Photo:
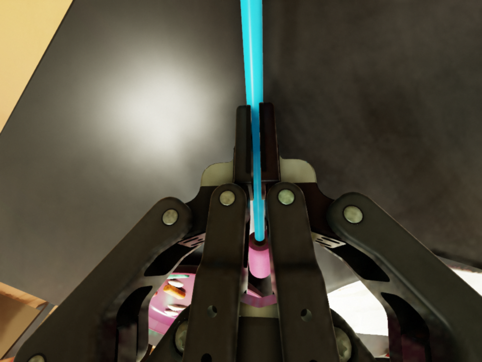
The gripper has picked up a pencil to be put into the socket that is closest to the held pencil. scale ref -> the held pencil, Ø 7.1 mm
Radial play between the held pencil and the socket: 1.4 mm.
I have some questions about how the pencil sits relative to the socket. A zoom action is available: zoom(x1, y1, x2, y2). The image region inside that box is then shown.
zoom(210, 170, 310, 270)
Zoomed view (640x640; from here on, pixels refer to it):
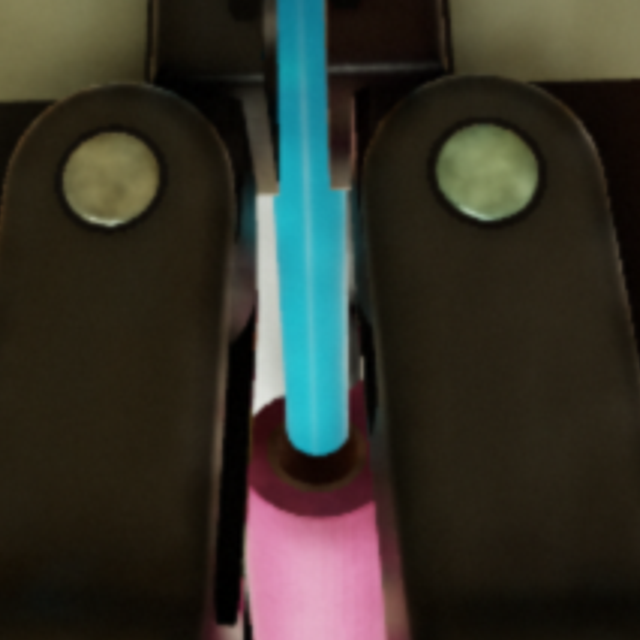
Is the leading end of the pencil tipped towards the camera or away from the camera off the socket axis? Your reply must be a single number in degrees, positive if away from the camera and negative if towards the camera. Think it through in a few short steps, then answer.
If it were straight, the pencil would be seen about 40° from end-on
It's seen about 35° from end-on
Its tail end leans 40 - 35 = 5° towards the camera, so its leading end points away from the camera
So: 5
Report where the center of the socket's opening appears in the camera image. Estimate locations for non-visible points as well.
(316, 450)
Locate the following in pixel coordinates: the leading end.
(317, 430)
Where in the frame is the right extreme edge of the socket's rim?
(359, 450)
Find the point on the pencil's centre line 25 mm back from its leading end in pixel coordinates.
(312, 286)
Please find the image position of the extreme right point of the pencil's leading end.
(348, 430)
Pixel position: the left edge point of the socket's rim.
(274, 450)
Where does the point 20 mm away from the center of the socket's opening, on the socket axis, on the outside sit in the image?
(313, 330)
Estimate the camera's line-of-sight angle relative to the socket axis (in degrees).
39
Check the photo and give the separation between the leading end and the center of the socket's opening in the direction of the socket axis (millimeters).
3.7
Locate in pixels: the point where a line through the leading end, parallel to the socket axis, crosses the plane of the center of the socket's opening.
(318, 451)
